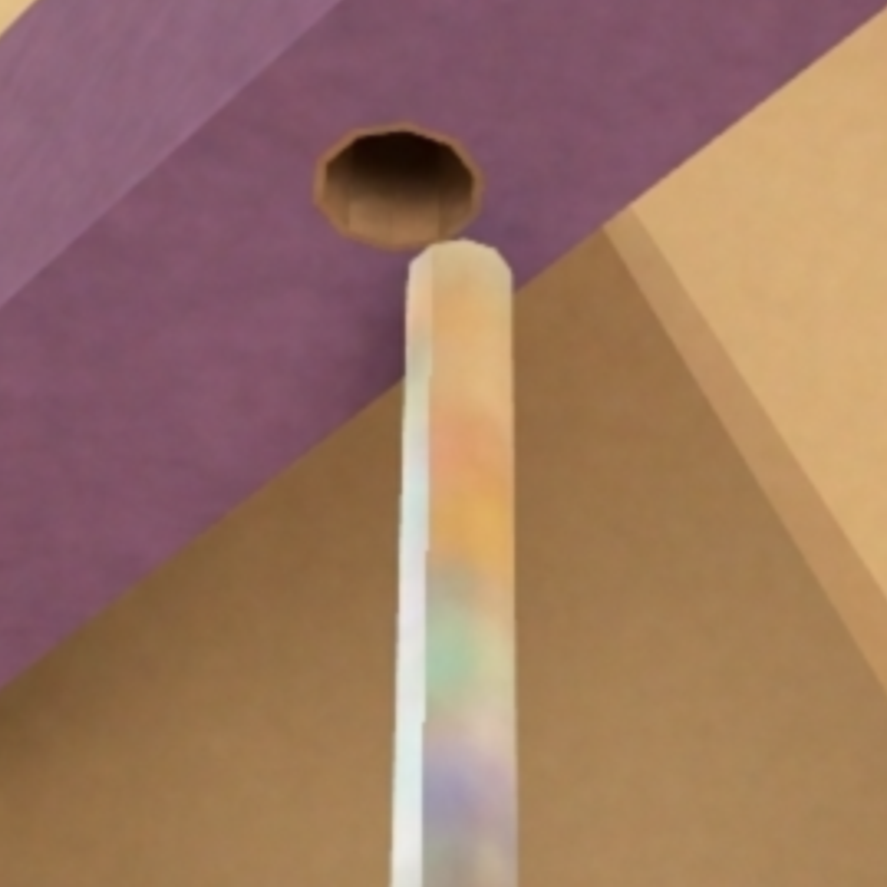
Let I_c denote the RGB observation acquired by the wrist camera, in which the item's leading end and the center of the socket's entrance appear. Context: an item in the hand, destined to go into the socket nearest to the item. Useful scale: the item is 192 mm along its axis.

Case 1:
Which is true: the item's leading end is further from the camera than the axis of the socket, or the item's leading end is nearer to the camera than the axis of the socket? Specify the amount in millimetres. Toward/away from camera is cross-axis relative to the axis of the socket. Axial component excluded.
4.3 mm further
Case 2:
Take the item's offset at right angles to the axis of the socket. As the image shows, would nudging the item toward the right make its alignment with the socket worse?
Yes
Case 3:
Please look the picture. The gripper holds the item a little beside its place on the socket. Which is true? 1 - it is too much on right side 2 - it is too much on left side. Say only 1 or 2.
1
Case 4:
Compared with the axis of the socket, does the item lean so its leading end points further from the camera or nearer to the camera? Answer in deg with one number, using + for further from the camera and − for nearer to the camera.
2
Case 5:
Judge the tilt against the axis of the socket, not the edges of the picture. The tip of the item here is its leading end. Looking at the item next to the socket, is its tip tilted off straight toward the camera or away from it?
Its tip is tilted off away from the camera.
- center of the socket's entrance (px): (398, 188)
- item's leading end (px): (459, 260)
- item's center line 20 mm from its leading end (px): (457, 497)
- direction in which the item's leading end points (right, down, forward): [-0.02, -0.67, 0.74]
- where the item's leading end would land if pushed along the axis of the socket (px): (459, 240)
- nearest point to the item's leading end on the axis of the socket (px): (398, 209)
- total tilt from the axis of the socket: 2°
